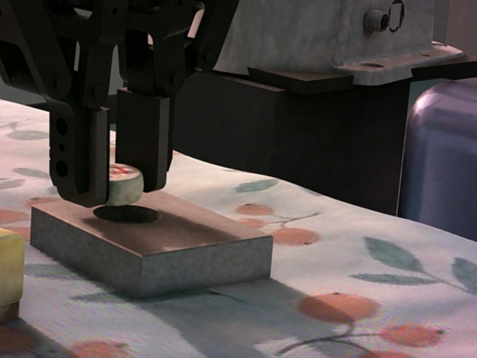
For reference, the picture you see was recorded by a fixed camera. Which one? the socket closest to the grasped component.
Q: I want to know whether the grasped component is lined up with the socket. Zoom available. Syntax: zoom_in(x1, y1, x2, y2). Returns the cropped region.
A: zoom_in(0, 110, 190, 300)
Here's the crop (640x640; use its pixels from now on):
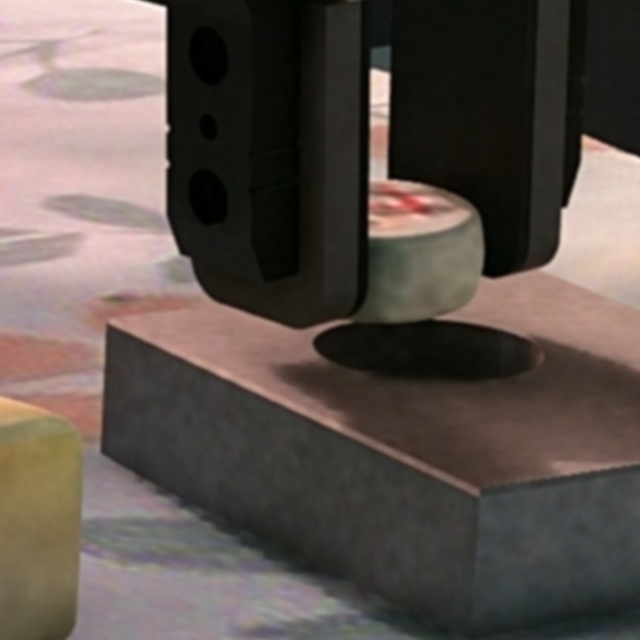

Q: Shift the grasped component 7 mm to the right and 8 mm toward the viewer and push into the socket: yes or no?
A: No. Swing the grasped component's top 3.3° away from the viewer, pivoting on its lower end. Then make that move, and slide it straight in.

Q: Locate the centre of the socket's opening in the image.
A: (428, 349)

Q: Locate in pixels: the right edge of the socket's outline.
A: (544, 355)

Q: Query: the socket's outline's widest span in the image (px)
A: 231 px

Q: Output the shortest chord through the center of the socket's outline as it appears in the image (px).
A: 62 px

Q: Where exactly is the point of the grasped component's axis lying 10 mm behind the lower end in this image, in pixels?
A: (374, 208)

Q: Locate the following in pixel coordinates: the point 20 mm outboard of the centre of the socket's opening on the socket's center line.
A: (439, 175)

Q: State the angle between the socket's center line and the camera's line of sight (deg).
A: 74.4°

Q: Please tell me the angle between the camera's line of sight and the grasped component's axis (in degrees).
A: 71.8°

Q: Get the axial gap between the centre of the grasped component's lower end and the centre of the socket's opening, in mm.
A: 4 mm

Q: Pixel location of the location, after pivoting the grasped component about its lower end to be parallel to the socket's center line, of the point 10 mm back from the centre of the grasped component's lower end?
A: (377, 207)

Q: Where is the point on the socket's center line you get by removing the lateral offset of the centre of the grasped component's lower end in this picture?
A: (430, 315)

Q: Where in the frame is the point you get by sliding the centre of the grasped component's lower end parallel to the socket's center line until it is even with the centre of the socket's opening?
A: (369, 326)

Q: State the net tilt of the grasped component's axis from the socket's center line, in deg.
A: 3.5°
